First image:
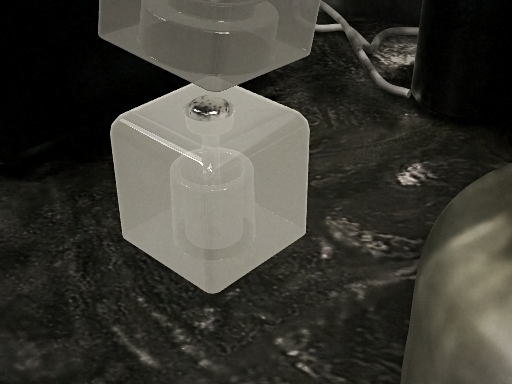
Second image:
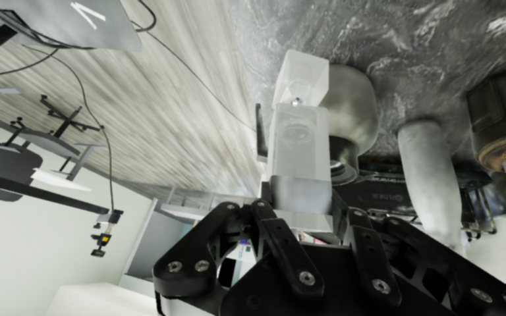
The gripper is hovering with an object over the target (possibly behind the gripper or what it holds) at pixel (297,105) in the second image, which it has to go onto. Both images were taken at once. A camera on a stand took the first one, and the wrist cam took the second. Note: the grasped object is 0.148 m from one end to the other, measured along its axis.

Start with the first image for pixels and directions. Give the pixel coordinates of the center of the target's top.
(208, 100)
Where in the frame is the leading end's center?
(206, 45)
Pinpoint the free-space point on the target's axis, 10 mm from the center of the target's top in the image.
(207, 71)
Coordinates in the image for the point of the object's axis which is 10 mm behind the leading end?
(210, 14)
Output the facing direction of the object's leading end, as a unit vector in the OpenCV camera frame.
[-0.14, 0.83, 0.54]
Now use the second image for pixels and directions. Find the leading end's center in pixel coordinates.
(295, 118)
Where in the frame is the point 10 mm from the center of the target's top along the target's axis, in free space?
(296, 112)
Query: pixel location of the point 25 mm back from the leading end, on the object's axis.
(295, 141)
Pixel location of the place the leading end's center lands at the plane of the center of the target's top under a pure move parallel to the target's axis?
(297, 105)
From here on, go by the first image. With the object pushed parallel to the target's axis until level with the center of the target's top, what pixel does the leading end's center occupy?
(208, 100)
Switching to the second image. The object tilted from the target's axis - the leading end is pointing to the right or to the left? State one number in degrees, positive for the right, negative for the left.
-4.4
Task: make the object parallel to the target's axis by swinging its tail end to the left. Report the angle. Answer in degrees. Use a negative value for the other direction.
4.4
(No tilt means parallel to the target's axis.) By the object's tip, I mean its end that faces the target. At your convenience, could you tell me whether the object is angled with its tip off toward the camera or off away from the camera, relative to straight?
Toward
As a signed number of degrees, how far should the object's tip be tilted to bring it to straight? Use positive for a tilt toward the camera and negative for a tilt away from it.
-7.2°
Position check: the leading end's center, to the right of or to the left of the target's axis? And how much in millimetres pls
Right, 0.1 mm
